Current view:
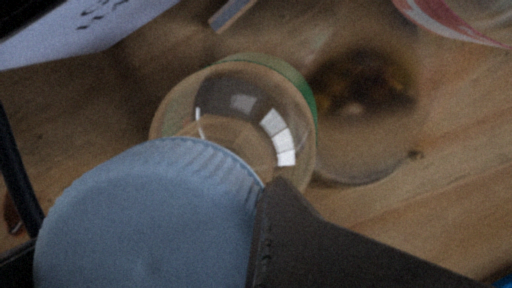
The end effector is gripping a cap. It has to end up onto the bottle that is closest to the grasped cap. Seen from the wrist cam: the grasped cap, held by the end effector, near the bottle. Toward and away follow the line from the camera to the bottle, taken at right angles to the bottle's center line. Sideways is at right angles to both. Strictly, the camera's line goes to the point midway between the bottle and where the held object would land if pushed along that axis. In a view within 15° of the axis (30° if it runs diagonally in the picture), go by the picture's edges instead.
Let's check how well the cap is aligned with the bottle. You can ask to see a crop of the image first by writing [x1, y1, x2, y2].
[0, 18, 270, 288]
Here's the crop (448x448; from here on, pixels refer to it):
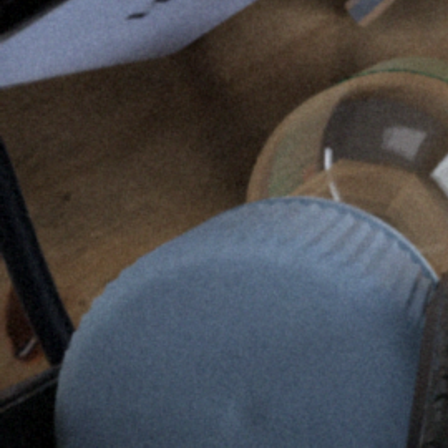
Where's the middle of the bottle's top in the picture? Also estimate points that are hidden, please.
[333, 296]
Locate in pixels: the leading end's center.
[300, 352]
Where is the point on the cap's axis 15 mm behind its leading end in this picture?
[267, 400]
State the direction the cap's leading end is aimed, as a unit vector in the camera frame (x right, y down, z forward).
[0.06, -0.12, 0.99]
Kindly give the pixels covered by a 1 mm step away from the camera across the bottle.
8.0
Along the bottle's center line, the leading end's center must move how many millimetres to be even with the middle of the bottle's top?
18.0 mm
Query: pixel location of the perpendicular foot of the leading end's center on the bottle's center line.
[299, 352]
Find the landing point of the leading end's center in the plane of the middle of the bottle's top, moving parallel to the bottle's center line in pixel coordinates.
[334, 297]
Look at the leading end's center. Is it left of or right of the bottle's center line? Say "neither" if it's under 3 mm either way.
neither
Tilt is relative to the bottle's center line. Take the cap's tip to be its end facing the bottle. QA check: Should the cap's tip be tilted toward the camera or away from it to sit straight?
The tip should be tilted 6° toward the camera.
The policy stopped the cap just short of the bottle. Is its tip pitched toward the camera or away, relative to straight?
Its tip is pitched away from the camera.
